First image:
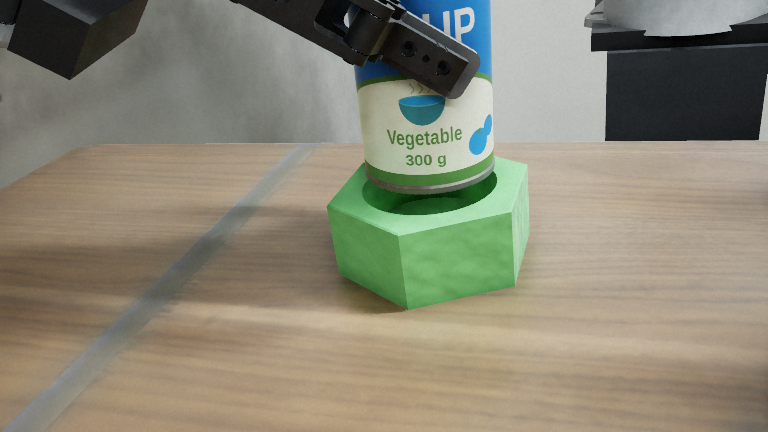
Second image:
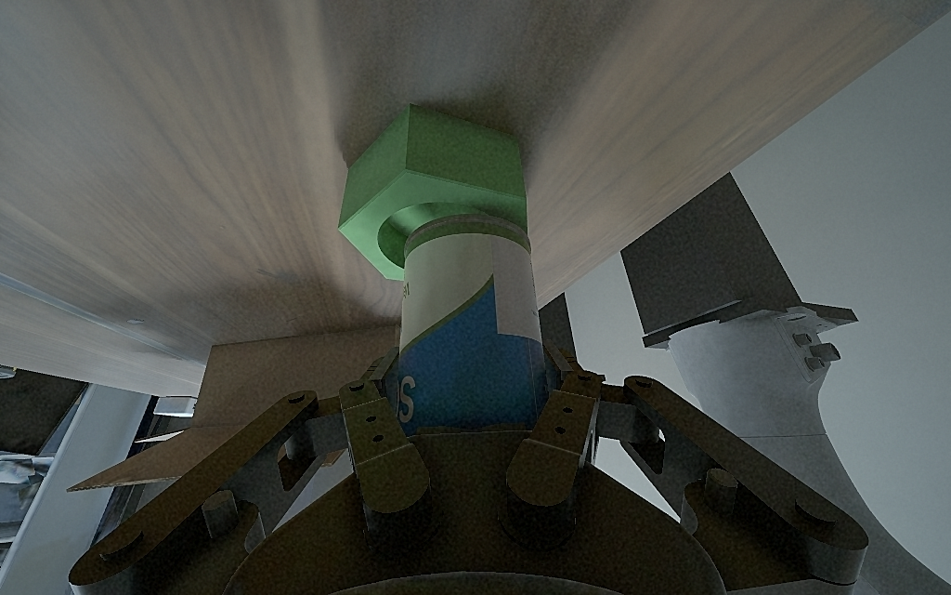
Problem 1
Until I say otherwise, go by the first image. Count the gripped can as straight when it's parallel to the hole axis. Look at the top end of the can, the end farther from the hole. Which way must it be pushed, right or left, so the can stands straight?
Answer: Left

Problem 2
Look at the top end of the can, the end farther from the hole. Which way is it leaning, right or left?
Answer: Right

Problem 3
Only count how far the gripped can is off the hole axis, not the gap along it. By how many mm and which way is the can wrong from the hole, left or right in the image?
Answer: 1.3 mm right

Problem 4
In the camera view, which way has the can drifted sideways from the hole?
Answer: To the right

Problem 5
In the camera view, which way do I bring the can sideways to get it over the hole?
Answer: To the left

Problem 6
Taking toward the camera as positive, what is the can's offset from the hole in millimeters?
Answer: -13.1 mm

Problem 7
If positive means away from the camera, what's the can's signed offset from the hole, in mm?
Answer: +13.1 mm
